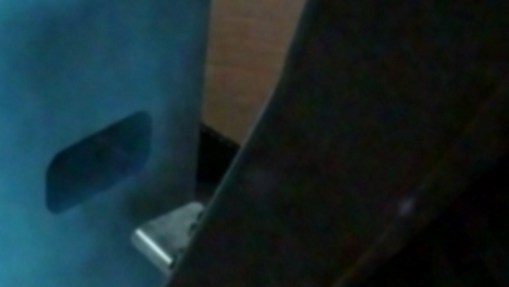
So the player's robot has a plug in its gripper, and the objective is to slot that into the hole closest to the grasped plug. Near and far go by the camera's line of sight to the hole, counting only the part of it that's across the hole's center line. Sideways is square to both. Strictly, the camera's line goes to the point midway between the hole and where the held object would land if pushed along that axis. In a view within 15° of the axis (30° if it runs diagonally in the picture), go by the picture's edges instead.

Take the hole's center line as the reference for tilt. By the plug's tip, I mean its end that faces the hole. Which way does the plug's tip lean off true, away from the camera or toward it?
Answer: Toward
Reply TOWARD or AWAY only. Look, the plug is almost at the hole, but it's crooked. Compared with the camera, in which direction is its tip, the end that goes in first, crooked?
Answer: TOWARD
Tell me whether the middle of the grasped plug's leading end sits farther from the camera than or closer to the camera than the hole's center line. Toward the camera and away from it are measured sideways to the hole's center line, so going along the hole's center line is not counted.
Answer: farther
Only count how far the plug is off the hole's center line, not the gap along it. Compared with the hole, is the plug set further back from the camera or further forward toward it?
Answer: Further back
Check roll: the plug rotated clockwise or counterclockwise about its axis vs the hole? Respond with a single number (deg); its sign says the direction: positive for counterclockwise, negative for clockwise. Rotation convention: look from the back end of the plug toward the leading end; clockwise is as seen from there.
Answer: -10
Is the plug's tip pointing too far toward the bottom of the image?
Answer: No
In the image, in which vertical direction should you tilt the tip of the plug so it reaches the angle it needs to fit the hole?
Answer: Down
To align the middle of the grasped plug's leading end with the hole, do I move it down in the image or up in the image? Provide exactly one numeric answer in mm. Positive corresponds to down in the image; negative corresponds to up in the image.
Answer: -1.1
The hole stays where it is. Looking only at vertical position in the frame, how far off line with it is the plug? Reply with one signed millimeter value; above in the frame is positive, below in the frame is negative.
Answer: -1.1 mm
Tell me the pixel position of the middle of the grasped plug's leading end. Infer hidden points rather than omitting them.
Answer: (163, 220)
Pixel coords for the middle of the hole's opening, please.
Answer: (99, 162)
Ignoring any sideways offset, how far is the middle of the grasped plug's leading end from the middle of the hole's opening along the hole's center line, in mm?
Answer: 8.0 mm
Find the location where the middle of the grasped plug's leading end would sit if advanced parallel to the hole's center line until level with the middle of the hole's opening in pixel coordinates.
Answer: (100, 178)
